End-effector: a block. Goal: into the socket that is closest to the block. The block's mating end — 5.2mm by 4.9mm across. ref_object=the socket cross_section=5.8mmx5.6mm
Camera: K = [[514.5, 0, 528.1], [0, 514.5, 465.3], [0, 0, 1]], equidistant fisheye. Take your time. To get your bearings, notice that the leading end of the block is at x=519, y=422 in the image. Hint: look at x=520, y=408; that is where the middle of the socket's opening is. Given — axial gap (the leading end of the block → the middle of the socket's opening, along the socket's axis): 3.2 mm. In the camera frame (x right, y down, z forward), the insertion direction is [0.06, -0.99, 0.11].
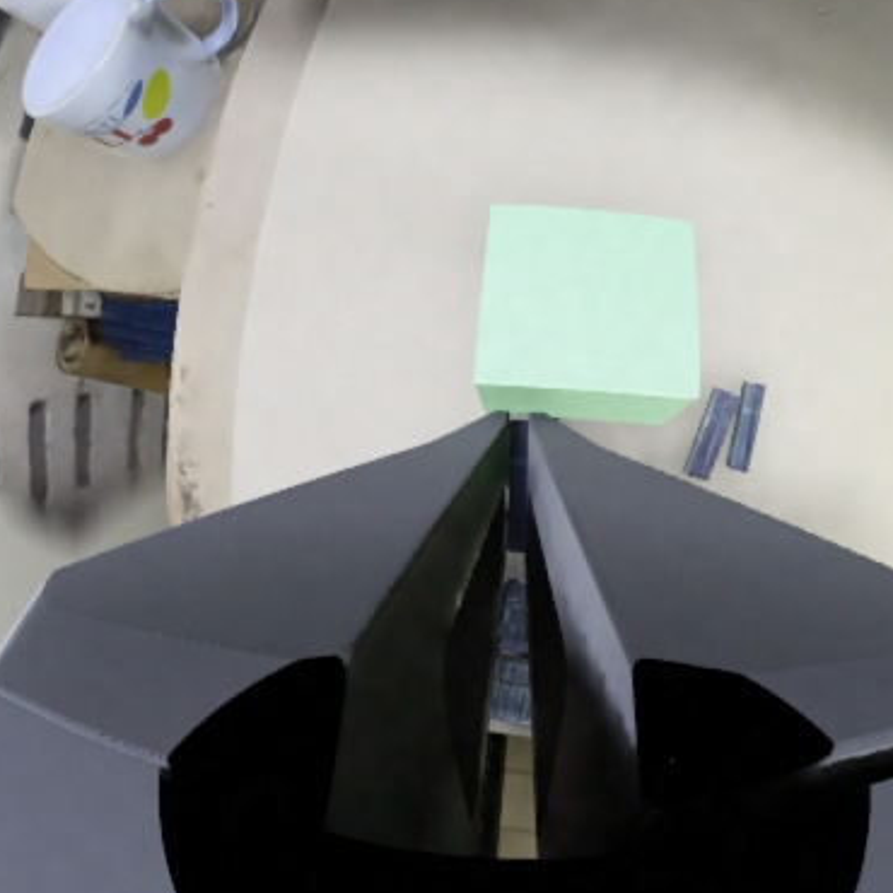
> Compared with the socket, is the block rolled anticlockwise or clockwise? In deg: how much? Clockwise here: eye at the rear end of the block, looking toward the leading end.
Can't tell exactly from this view: probably between 23° clockwise and 17° anticlockwise. A closer look or another angle would help.
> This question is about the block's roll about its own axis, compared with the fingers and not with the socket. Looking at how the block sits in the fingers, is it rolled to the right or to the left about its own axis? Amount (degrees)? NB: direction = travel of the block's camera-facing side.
Can't tell exactly from this view: probably between 14° left and 25° right. A closer look or another angle would help.
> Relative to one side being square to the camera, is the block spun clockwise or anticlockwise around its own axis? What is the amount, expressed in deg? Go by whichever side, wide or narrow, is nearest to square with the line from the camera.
Unclear from this view: probably between 29° clockwise and 10° anticlockwise. A closer look or another angle would help.
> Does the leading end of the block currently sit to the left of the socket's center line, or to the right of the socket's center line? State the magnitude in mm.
left, 0.2 mm
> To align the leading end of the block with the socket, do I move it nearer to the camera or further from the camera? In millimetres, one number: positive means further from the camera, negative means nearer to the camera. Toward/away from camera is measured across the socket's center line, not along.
+2.8
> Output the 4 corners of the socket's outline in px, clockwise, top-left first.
x=504, y=404, x=536, y=406, x=536, y=412, x=506, y=411
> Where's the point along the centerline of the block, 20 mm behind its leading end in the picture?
x=523, y=533
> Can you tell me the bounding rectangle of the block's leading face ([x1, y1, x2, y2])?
[505, 419, 532, 425]
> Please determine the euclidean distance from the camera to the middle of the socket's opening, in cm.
9.7 cm
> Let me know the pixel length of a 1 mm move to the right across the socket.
5.3
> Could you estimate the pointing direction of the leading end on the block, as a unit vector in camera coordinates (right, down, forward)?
[-0.04, -0.99, 0.12]
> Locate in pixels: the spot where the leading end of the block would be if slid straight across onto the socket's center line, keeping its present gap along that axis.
x=519, y=425
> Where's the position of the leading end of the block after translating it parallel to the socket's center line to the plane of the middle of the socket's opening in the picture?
x=520, y=405
